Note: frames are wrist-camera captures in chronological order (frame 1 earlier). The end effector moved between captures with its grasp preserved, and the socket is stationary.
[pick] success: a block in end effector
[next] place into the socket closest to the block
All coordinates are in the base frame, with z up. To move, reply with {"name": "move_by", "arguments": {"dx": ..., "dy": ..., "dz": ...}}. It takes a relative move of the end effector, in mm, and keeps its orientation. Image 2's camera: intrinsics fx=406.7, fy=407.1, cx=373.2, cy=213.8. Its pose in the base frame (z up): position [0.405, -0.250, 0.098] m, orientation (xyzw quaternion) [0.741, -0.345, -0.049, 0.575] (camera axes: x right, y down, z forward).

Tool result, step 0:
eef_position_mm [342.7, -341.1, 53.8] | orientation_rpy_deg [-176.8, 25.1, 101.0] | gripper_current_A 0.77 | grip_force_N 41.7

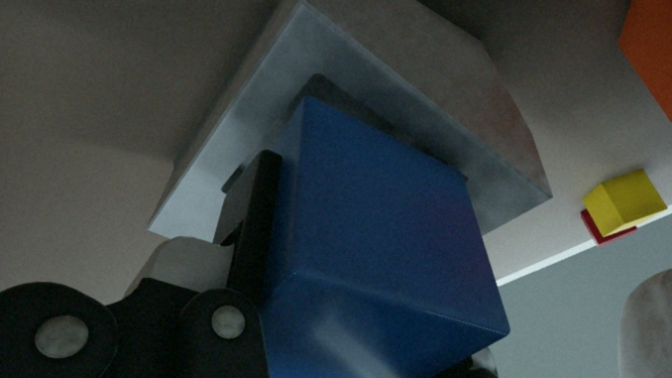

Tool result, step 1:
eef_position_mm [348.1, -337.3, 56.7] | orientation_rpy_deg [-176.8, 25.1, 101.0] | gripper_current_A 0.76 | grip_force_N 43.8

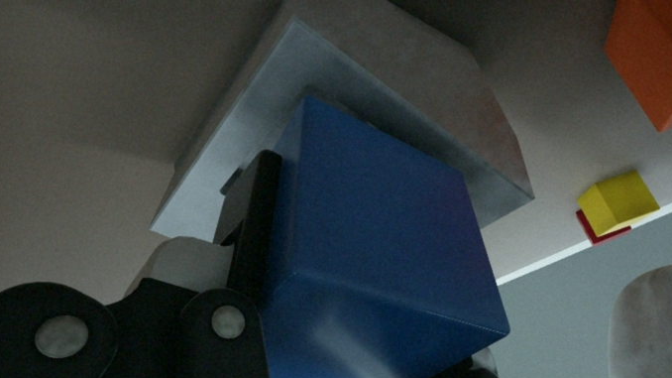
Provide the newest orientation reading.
[-176.8, 25.1, 101.0]
